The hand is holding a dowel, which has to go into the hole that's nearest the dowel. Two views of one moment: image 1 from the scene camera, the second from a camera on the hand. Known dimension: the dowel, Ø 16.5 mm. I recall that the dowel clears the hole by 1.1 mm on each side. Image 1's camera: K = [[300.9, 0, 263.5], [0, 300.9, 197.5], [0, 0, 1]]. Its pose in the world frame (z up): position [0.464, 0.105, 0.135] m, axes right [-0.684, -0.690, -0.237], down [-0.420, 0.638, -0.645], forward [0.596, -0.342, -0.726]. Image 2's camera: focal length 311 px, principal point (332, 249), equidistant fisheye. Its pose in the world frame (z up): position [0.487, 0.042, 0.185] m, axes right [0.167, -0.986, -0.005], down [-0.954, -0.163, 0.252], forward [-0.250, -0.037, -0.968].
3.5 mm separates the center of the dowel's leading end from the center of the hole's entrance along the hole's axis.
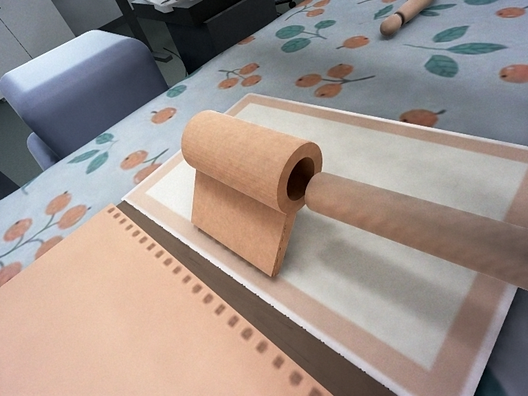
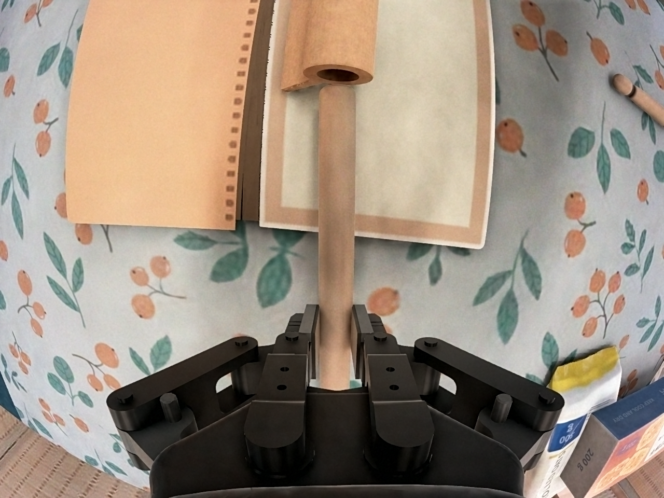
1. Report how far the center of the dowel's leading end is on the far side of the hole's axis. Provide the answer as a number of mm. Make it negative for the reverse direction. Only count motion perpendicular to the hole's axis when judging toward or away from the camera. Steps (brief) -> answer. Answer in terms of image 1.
Image 1: leading end at (309, 188), hole at (301, 179)
Image 2: leading end at (337, 85), hole at (337, 75)
Let g be the gap along the axis, d the offset away from image 1's camera, and s the offset downward in image 1
s ≈ 2.2 mm
In image 1 it looks 4.8 mm out along the axis: 0.87 g + 0.49 d - 0.01 s = 4.8
In image 2 it looks 0.3 mm across the axis (right is positive): 0.58 d - 0.81 s = 0.3
Solving: g = 3.5 mm, d = 3.6 mm
=> +3.6

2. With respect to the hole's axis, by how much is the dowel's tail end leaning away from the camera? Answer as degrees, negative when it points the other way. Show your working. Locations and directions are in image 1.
If it were straight, the dowel would be seen about 63° from end-on
It's seen about 64° from end-on
Its tail end leans 64 - 63 = 1° further from the camera, so its leading end points nearer to the camera
=> +1

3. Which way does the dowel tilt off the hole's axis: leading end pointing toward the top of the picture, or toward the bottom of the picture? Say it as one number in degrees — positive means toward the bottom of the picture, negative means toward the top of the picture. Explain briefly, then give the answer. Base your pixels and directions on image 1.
Leading end at (309, 188)
50 mm back along its center line: (444, 232)
If it were straight, that would be at (439, 243)
The difference has a component of 12.1 px toward the top of the picture
At about 3.16 px/mm, that's 12.1 / 3.16 = 3.8 mm
Its tail end leans asin(3.8 / 50) = 4° that way, so its leading end points toward the bottom of the picture
=> +4
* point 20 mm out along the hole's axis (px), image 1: (344, 197)
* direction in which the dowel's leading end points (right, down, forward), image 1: [-0.78, -0.30, 0.55]
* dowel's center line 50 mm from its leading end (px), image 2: (336, 193)
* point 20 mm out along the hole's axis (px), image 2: (334, 118)
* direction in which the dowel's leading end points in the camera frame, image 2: [0.01, -0.97, -0.23]
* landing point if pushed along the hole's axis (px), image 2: (338, 78)
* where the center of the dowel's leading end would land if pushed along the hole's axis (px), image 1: (303, 185)

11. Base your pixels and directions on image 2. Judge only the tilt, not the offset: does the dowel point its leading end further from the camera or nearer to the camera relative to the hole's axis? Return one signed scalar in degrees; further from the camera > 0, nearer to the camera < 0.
+1

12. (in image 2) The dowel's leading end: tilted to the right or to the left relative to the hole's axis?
left

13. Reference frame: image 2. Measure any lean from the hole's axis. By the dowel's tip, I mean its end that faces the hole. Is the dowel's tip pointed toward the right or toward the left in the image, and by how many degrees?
Toward the left, 4°
